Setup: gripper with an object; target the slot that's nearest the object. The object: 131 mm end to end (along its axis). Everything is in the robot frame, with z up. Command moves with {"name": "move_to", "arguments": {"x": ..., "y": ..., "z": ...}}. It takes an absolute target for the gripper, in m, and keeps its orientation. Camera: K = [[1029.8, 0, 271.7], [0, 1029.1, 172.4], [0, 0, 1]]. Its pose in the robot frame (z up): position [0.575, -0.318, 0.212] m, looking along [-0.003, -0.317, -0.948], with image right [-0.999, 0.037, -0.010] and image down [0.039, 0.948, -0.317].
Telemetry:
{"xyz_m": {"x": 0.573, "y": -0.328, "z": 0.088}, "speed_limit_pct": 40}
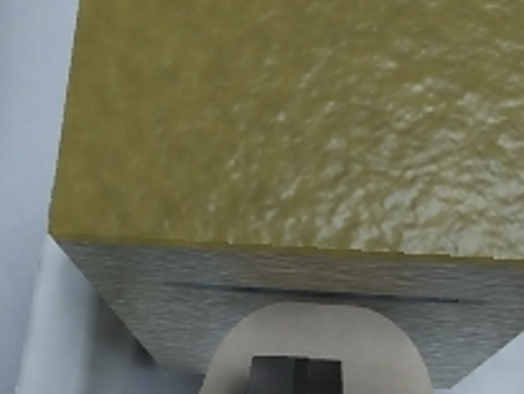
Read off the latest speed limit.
40%

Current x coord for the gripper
0.573
